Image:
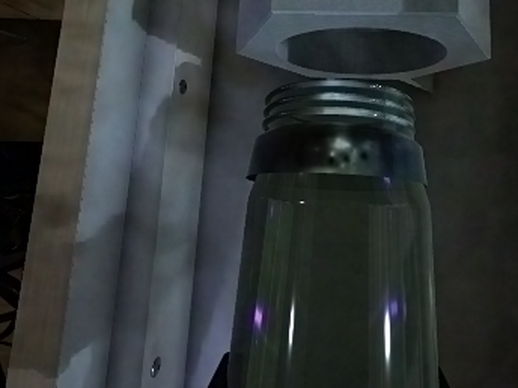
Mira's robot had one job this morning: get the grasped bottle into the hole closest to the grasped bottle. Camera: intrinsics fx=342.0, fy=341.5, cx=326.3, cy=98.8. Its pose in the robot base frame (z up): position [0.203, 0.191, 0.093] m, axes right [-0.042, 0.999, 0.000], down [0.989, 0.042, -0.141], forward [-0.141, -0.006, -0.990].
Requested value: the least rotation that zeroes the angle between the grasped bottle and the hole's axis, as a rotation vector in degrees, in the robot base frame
[0, 11, 1]

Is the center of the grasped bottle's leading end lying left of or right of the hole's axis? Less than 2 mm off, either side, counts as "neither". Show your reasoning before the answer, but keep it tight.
Leading end at [338, 105], hole at [359, 56]
Gap along the axis ≈ 19.9 mm
Pushed straight in, it lands at [340, 60]
Its miss has a component of 18.7 px left
Scale that way ≈ 2.38 px/mm
Offset = 18.7 / 2.38 = 7.9 mm
Answer: left

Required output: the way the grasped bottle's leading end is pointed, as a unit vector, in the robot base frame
[-0.98, 0.01, -0.19]

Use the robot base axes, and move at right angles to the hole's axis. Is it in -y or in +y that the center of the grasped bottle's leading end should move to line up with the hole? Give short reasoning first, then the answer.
Move right ≈ 7.9 mm, along [0.00, 1.00, 0.06]
Move away from the camera ≈ -6.2 mm, along [0.00, 0.06, -1.00]
y: 7.9 × 1.0 + -6.2 × 0.06 = 7.5 mm
Answer: +y

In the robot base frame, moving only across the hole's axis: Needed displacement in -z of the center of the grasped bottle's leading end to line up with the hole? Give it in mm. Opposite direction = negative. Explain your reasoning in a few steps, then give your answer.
Move right ≈ 7.9 mm, along [0.00, 1.00, 0.06]
Move away from the camera ≈ -6.2 mm, along [0.00, 0.06, -1.00]
z: 7.9 × 0.06 + -6.2 × -1.0 = 6.7 mm
Answer: -6.7

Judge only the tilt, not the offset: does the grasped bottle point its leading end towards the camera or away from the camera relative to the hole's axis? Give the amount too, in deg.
away, 11°

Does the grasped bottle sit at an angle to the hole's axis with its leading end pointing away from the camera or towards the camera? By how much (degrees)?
away, 11°
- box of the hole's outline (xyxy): [275, 27, 447, 74]
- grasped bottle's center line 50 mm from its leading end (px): [333, 232]
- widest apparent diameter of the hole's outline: 172 px
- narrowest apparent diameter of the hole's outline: 47 px
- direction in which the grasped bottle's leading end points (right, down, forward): [0.05, -0.95, 0.32]
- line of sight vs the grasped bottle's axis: 72°
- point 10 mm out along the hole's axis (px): [358, 80]
